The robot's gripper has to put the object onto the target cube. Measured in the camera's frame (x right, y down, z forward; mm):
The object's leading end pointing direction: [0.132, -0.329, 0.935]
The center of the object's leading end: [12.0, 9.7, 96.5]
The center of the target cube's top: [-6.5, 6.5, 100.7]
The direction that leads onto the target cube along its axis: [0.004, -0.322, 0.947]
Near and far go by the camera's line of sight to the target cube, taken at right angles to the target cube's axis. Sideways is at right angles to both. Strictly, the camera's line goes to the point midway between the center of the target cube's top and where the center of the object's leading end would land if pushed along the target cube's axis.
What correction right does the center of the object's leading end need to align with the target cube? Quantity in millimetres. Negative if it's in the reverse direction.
-18.5
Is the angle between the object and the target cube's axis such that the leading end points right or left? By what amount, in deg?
Right, 7°
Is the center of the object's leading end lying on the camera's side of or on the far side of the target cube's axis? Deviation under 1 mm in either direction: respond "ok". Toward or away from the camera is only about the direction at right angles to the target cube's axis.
Far side
